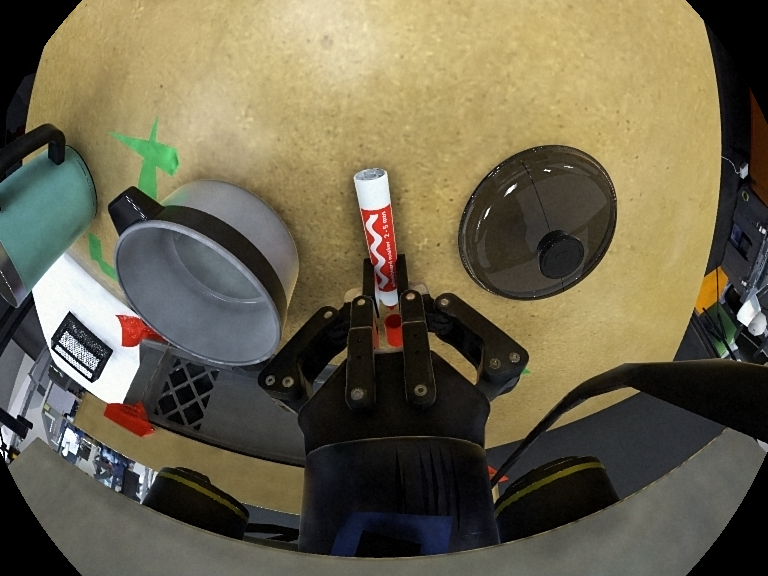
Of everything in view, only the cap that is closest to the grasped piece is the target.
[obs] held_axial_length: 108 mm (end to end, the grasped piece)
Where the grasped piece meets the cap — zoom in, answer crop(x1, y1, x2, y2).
crop(340, 260, 440, 360)
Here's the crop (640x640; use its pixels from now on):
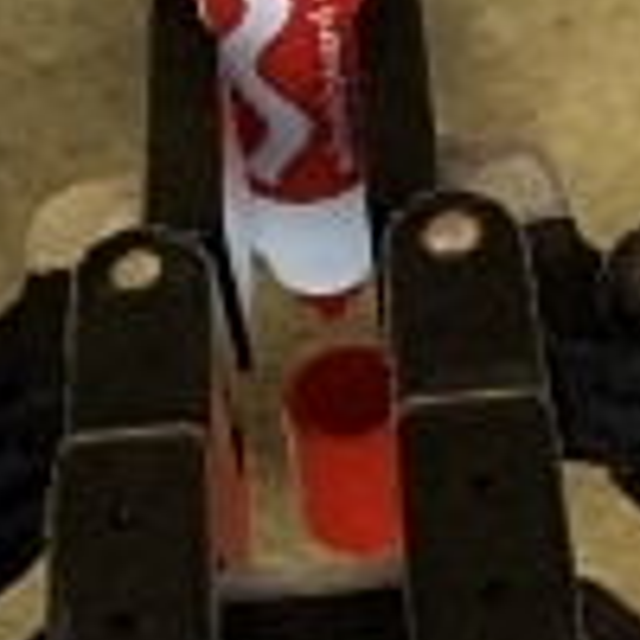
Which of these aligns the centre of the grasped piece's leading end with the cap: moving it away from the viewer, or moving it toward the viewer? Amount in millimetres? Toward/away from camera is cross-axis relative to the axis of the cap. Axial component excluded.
2.6 mm toward
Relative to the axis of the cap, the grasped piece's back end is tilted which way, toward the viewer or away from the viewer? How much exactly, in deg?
1 deg toward
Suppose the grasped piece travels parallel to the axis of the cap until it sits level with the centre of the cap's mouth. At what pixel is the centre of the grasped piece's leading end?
(343,378)
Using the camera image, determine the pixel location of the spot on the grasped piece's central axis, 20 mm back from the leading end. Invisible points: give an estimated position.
(313,194)
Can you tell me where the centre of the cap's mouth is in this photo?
(348,393)
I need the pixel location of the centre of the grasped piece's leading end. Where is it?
(332,311)
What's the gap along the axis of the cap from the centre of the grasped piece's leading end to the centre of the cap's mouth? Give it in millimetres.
12.5 mm
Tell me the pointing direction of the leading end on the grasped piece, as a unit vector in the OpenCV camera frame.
[0.13, 0.71, 0.70]
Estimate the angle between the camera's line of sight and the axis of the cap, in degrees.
40
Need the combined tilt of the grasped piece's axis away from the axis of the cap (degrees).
1
